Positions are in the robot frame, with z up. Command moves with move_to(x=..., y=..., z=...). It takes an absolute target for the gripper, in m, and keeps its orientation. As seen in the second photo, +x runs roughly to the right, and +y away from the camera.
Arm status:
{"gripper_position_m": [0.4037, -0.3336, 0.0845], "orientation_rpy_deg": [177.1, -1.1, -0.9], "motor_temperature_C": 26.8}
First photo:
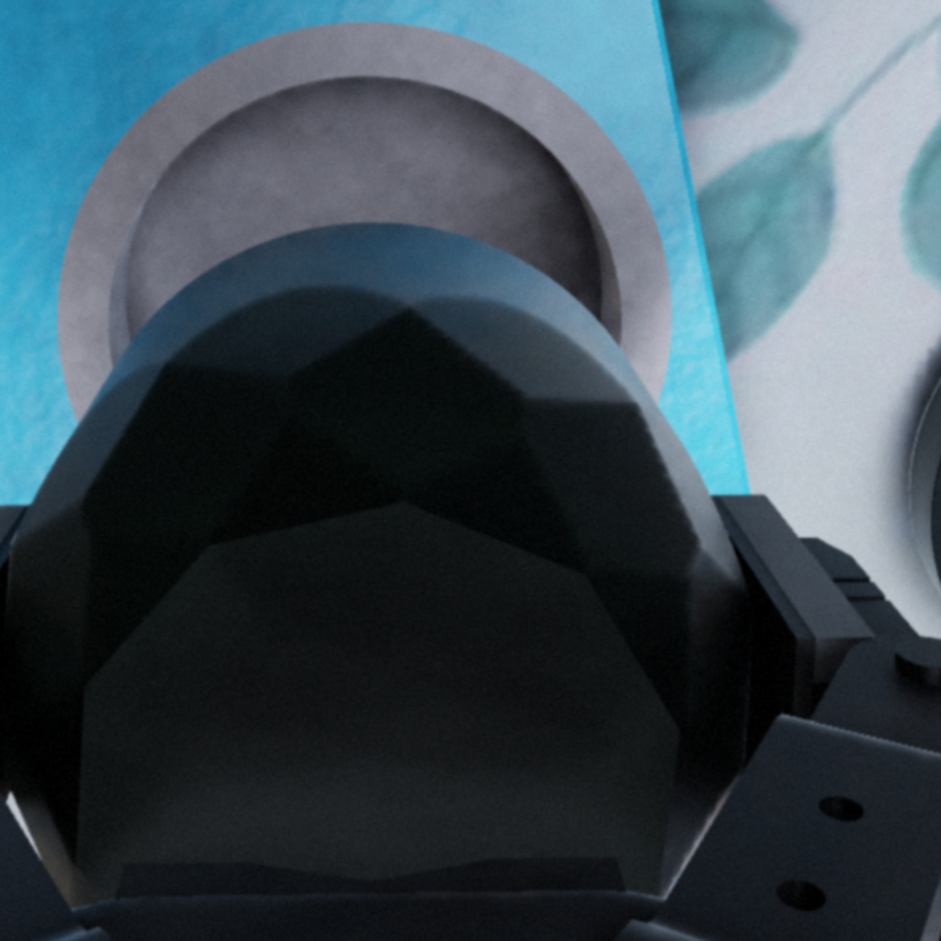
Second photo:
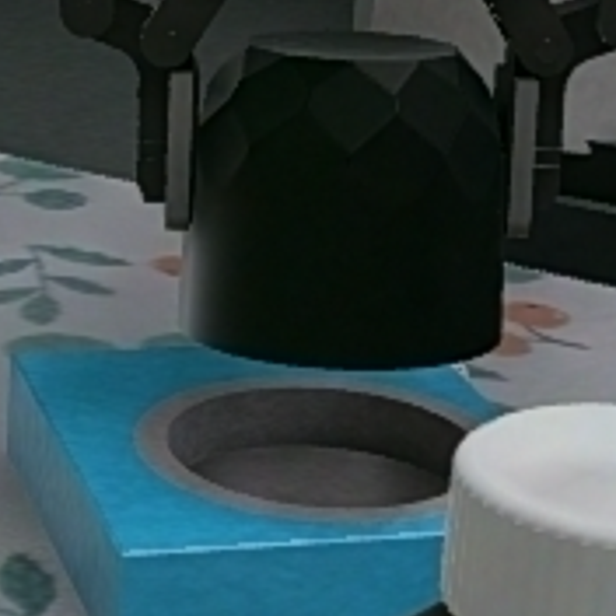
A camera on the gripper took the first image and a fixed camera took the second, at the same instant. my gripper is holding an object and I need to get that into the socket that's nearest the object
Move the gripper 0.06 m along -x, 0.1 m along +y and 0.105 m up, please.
move_to(x=0.3437, y=-0.2336, z=0.1895)
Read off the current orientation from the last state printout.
[177.1, -1.1, -0.9]
